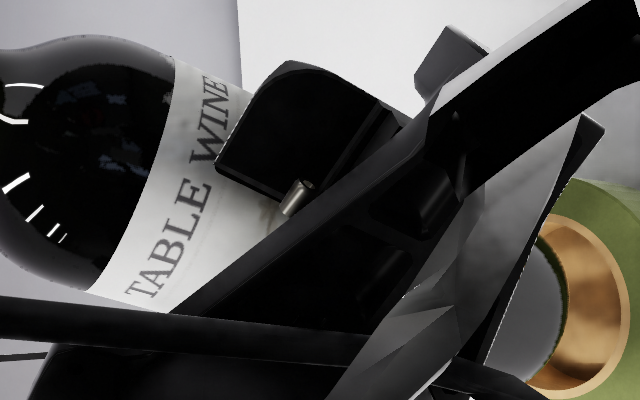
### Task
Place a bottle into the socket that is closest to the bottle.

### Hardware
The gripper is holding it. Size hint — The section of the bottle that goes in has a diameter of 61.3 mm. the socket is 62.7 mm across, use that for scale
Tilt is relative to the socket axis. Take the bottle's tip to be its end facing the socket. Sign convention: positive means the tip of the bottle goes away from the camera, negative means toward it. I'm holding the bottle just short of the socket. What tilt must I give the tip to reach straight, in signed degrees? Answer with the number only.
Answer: 2.5
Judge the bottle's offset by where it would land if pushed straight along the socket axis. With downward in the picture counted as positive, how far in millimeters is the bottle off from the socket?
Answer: +1 mm
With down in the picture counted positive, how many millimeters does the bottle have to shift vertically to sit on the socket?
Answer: -1 mm
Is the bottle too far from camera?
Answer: No
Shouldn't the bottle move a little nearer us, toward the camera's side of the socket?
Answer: No
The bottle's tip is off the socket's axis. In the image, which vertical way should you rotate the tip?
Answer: Up
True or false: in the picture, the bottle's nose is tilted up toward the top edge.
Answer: False
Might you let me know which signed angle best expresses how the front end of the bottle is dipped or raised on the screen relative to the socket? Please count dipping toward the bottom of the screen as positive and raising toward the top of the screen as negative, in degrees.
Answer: +17.1°
